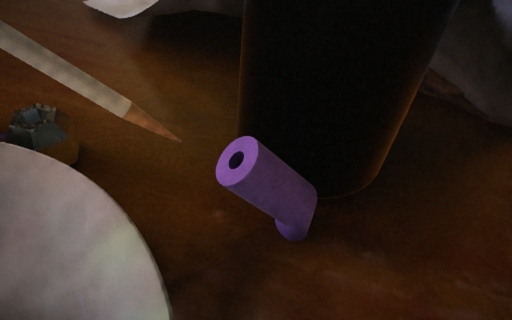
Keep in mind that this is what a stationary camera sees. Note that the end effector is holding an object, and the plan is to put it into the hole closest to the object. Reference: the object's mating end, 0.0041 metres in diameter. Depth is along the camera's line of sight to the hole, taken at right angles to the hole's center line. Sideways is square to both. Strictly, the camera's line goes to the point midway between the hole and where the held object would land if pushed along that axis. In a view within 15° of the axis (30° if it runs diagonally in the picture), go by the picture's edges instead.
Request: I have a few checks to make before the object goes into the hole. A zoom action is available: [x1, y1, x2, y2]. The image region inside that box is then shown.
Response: [80, 10, 300, 230]
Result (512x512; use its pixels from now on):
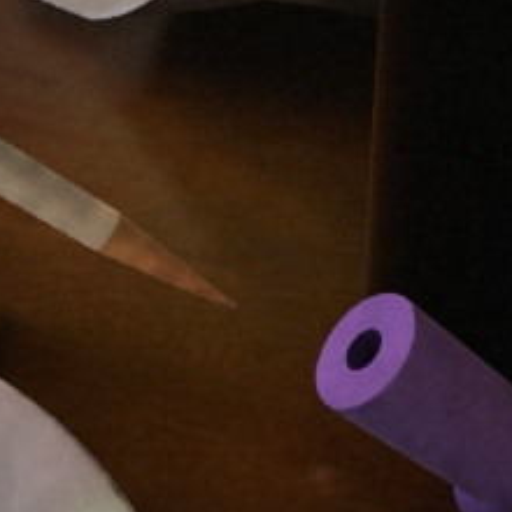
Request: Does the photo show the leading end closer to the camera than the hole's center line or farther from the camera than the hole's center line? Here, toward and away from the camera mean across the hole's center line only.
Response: farther
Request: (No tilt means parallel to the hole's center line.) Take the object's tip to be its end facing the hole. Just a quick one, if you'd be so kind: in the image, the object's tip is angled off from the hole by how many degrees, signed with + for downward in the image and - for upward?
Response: -3°
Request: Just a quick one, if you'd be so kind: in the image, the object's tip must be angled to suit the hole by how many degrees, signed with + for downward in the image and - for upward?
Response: +3°
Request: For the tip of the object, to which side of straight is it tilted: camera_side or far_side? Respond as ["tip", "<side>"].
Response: ["tip", "camera_side"]
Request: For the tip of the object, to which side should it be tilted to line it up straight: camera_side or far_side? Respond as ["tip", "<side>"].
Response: ["tip", "far_side"]
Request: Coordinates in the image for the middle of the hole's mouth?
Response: (363, 349)
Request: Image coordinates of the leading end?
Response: (237, 309)
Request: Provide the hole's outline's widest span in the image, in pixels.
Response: 47 px
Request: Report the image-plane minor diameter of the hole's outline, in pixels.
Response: 27 px
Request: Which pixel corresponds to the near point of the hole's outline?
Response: (375, 357)
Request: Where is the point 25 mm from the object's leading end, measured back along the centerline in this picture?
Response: (76, 212)
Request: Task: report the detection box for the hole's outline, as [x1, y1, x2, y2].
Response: [345, 328, 381, 370]
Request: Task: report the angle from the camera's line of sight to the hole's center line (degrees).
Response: 54 deg
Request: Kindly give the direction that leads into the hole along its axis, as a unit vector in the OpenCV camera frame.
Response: [0.62, 0.47, 0.62]
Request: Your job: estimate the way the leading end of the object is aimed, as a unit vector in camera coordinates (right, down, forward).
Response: [0.68, 0.45, 0.58]
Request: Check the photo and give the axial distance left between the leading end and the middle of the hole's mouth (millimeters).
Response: 19.6 mm
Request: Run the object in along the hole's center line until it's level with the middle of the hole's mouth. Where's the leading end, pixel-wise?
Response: (331, 372)
